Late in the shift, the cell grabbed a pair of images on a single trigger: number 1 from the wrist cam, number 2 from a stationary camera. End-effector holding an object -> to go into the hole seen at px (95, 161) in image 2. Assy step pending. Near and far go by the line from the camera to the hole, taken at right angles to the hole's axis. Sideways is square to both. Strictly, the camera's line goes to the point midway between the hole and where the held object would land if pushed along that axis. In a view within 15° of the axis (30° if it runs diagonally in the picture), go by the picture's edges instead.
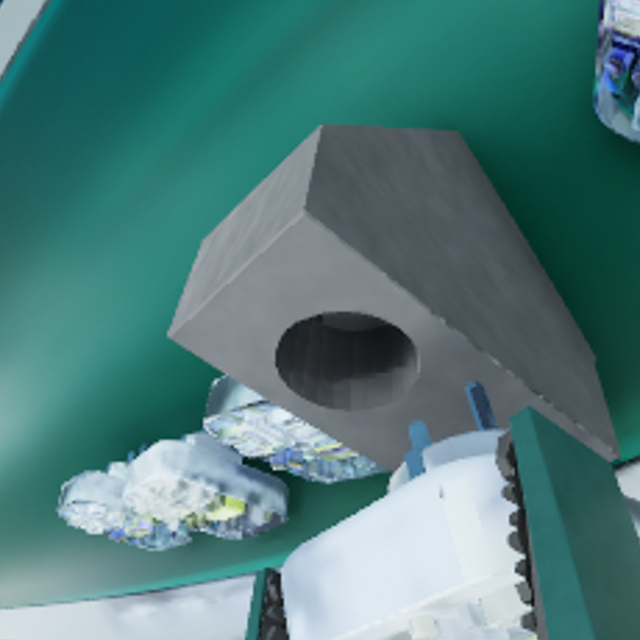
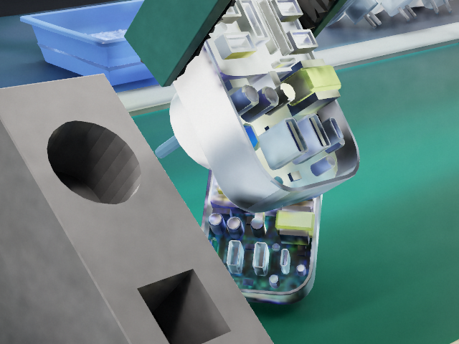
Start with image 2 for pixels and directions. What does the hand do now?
Tilt the object's rear end 12 degrees to the left and 2 degrees further from the camera, pivoting on its leading end. Move the object 2.27 cm to the left and 1.19 cm nearer to the camera. Then slide it straight in.
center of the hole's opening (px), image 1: (347,365)
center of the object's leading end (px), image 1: (443,404)
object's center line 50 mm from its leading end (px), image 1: (502,591)
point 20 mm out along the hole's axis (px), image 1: (343,422)
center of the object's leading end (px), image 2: (175,151)
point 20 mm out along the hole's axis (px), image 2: (116,130)
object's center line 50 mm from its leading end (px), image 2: (259,91)
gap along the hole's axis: 1.85 cm
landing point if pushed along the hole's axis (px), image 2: (153,178)
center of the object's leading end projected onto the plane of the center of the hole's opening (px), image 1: (439,350)
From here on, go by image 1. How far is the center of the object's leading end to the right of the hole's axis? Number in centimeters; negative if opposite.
2.50
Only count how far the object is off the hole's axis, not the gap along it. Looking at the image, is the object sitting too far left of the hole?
No
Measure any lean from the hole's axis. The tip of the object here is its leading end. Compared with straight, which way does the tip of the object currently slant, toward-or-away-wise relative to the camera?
Toward the camera
